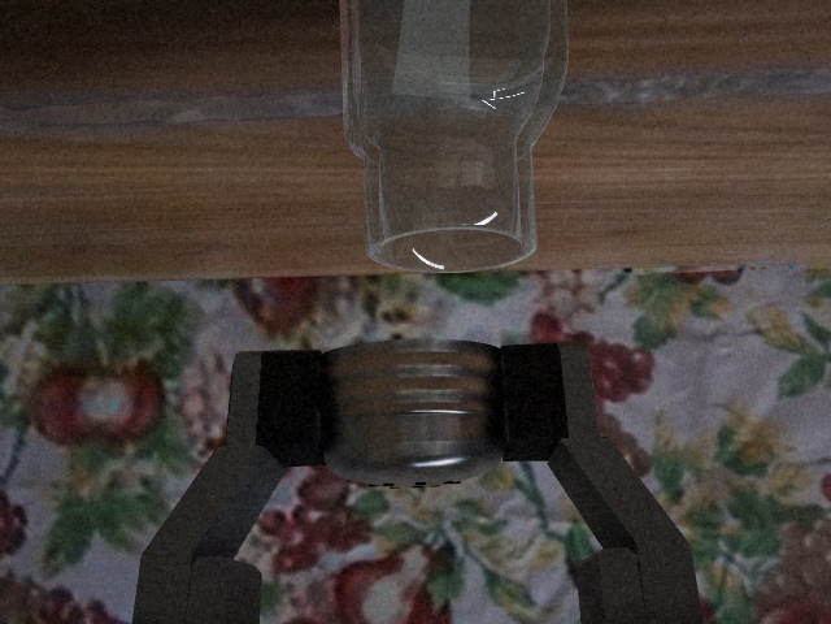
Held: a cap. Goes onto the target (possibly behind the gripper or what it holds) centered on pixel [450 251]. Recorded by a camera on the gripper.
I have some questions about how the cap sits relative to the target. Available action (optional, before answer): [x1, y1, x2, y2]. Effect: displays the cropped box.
[180, 144, 660, 624]
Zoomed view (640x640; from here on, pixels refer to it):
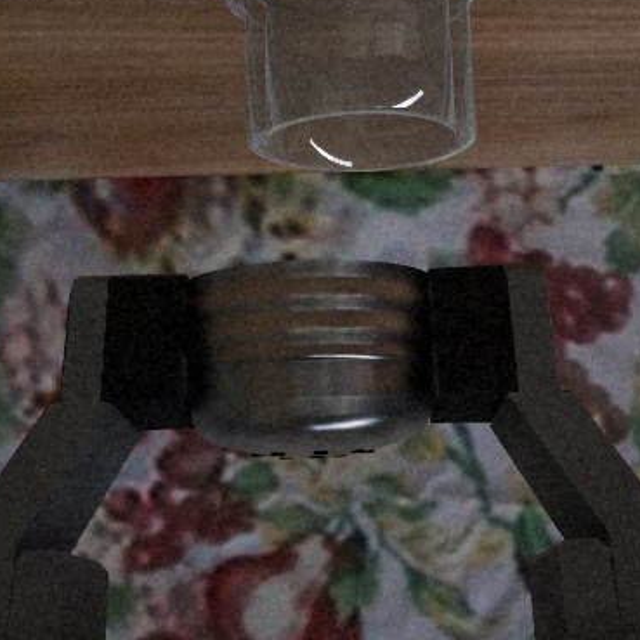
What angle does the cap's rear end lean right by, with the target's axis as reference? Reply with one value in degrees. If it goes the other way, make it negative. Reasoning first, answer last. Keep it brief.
Leading end at x=307, y=284
20 mm back along its center line: x=312, y=438
If it were straight, that would be at x=310, y=438
The difference has a component of 2.4 px right
At about 7.76 px/mm, that's 2.4 / 7.76 = 0.3 mm
Its rear end leans asin(0.3 / 20) = 1° that way, so its leading end points left
Answer: 1
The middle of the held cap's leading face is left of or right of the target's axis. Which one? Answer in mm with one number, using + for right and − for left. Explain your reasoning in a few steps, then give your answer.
Leading end at x=307, y=284, target at x=361, y=143
Gap along the axis ≈ 17.9 mm
Pushed straight on, it lands at x=304, y=155
Its miss has a component of 56.8 px left
Scale that way ≈ 7.45 px/mm
Offset = 56.8 / 7.45 = 7.6 mm
Answer: -7.6
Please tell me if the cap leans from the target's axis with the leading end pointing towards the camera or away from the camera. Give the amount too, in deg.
2° away
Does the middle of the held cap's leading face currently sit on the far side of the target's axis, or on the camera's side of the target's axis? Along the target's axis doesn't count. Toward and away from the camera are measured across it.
Far side
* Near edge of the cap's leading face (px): x=302, y=260
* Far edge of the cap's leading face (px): x=311, y=303
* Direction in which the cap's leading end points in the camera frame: [-0.04, -0.97, 0.24]
